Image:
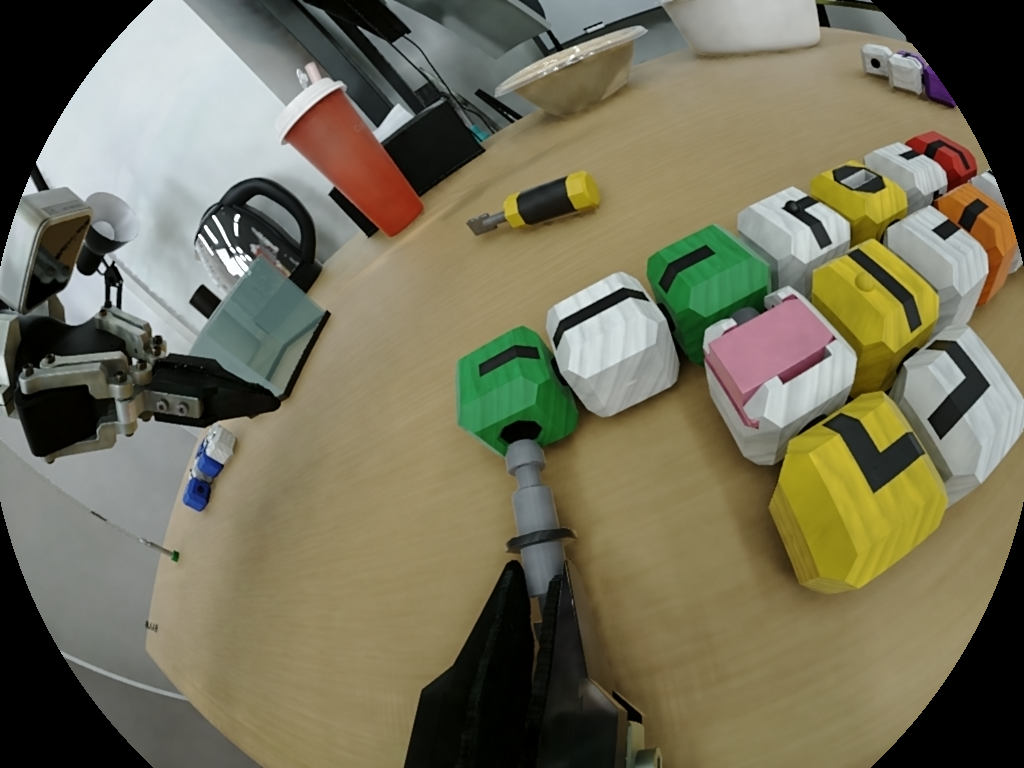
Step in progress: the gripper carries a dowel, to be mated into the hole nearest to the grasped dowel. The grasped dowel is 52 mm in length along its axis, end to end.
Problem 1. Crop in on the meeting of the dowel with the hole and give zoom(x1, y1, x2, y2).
zoom(400, 360, 620, 580)
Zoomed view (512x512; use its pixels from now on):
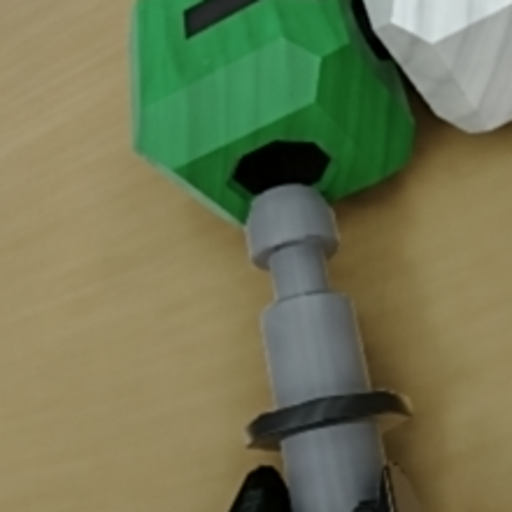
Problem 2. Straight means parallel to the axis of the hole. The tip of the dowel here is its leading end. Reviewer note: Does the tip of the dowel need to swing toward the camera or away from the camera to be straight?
The tip needs to swing 6.8° away from the camera.
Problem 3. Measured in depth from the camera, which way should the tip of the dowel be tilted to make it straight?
Away from the camera
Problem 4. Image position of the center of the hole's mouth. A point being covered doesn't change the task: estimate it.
(281, 173)
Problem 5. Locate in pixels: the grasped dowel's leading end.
(285, 198)
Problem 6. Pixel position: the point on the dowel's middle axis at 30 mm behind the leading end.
(334, 460)
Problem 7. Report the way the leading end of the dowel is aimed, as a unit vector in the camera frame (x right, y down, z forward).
[-0.15, -0.81, 0.57]
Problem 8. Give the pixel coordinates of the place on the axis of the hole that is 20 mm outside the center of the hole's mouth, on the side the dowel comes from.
(311, 331)
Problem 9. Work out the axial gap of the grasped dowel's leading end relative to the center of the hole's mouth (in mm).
3.4 mm
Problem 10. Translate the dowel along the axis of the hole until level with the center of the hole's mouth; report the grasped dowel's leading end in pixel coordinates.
(280, 174)
